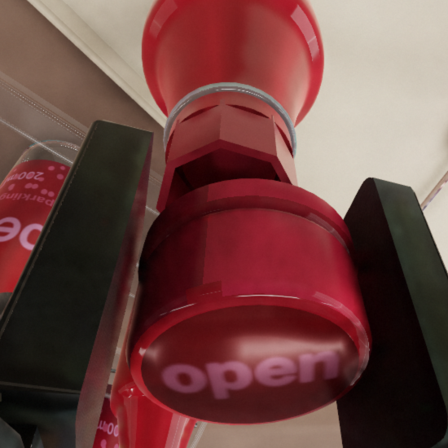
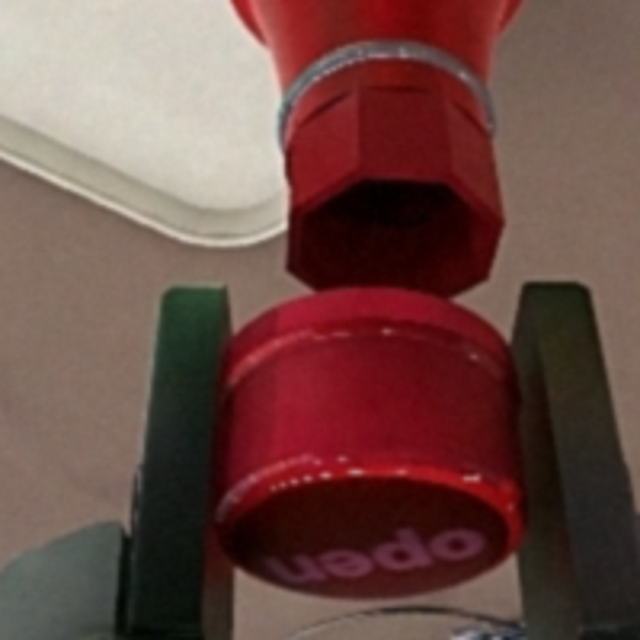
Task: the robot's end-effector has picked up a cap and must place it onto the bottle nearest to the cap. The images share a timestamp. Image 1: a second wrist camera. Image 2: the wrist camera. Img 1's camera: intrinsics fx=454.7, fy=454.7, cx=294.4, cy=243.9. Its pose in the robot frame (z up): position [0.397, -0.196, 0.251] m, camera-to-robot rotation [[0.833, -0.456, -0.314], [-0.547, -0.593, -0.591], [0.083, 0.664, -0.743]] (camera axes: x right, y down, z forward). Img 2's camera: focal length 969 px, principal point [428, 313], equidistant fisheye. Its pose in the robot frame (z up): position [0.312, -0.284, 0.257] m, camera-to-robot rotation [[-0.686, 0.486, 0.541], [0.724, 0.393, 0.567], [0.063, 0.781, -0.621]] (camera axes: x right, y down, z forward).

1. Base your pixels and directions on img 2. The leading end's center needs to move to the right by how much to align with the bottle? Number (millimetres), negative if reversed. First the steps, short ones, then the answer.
Leading end at [367, 386], bottle at [393, 247]
Gap along the axis ≈ 16.3 mm
Pushed straight on, it lands at [363, 261]
Its miss has a component of 30.3 px to the left
Scale that way ≈ 9.37 px/mm
Offset = 30.3 / 9.37 = 3.2 mm
Final answer: 3.2
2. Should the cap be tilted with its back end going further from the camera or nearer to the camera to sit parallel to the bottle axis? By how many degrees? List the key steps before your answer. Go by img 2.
If it were straight, the cap would be seen about 56° from end-on
It's seen about 54° from end-on
Its back end leans 56 - 54 = 2° nearer to the camera, so its leading end points further from the camera
Final answer: 2° further
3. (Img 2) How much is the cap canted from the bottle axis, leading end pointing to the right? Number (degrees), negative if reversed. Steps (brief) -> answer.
Leading end at [367, 386]
10 mm back along its center line: [368, 475]
If it were straight, that would be at [370, 476]
The difference has a component of 1.0 px to the left
At about 10.95 px/mm, that's 1.0 / 10.95 = 0.1 mm
Its back end leans asin(0.1 / 10) = 1° that way, so its leading end points to the right
Final answer: 1
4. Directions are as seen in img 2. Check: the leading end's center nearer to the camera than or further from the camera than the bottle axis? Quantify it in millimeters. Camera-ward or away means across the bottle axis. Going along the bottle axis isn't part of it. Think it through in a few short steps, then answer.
Img 2: leading end at [367, 386], bottle at [393, 247]
Img 1: leading end at [250, 264], bottle at [228, 203]
Let g be the gap along the axis, d the offset away from img 2's camera, and s the offset to the right in img 2
s ≈ -3.2 mm
In img 2 it looks 13.3 mm out along the axis: 0.74 g + 0.68 d + 0.01 s = 13.3
In img 1 it looks 8.4 mm out along the axis: 0.6 g - 0.8 d - 0.09 s = 8.4
Solving: g = 16.2 mm, d = 2.0 mm
Final answer: 2.0 mm further
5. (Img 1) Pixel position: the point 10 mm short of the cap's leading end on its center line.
[251, 321]
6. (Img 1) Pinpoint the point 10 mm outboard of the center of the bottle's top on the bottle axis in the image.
[226, 242]
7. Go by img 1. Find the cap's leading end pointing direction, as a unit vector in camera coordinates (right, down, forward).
[-0.09, -0.68, 0.73]
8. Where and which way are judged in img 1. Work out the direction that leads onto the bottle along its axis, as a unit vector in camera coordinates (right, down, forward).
[-0.08, -0.66, 0.74]
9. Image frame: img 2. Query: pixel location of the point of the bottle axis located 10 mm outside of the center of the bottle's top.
[397, 321]
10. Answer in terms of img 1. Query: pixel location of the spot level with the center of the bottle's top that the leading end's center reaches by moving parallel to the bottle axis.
[249, 196]
